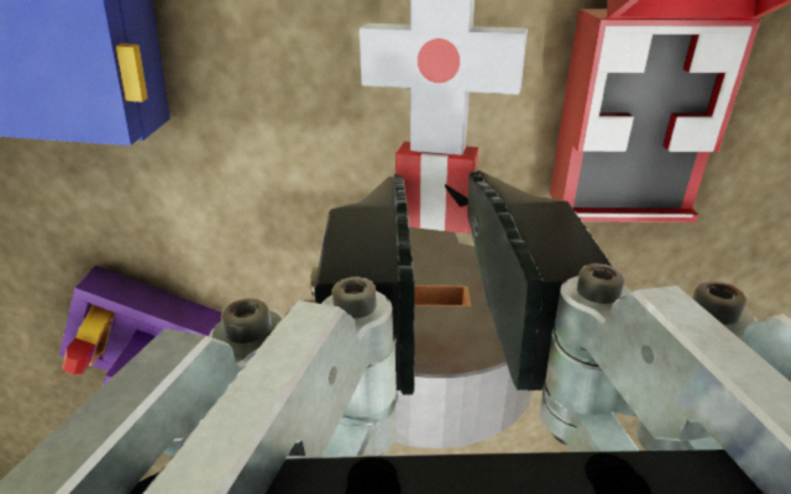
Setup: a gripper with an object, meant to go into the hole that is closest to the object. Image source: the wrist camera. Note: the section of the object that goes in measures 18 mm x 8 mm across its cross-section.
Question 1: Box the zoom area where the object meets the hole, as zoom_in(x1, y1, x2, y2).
zoom_in(190, 0, 670, 480)
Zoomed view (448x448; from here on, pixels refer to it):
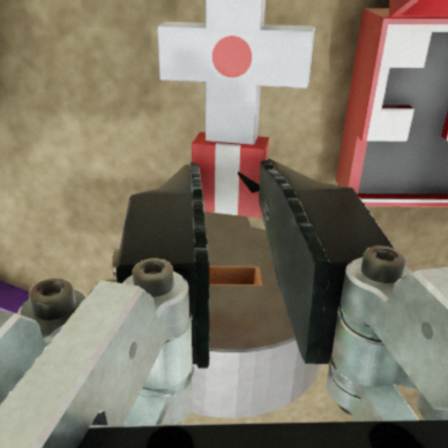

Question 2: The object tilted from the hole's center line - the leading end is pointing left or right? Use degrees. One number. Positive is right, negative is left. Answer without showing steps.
0.6

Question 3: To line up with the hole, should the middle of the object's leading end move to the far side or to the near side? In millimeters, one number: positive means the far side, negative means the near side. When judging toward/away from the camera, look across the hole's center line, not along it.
7.5

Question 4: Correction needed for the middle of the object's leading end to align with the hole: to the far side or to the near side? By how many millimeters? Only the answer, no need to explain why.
7.5 mm to the far side

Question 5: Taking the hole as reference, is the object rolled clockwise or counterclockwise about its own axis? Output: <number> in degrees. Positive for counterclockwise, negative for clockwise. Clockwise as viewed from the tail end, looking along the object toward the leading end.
-13.5

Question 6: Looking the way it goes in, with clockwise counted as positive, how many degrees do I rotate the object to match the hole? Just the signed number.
-13.5

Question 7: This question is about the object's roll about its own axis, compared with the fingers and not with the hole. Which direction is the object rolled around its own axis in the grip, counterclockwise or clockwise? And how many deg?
14.4° clockwise

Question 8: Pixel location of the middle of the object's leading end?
[228, 207]

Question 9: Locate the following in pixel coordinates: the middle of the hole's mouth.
[225, 275]

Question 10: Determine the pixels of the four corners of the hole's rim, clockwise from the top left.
[195, 267], [255, 267], [258, 284], [194, 283]

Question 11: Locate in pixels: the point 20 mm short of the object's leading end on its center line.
[231, 135]

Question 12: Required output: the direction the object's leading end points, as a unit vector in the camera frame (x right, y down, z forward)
[0.01, 0.85, 0.52]

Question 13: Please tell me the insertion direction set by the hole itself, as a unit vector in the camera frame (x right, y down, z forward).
[0.00, 0.86, 0.51]

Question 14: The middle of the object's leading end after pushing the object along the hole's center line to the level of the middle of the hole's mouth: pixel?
[225, 290]
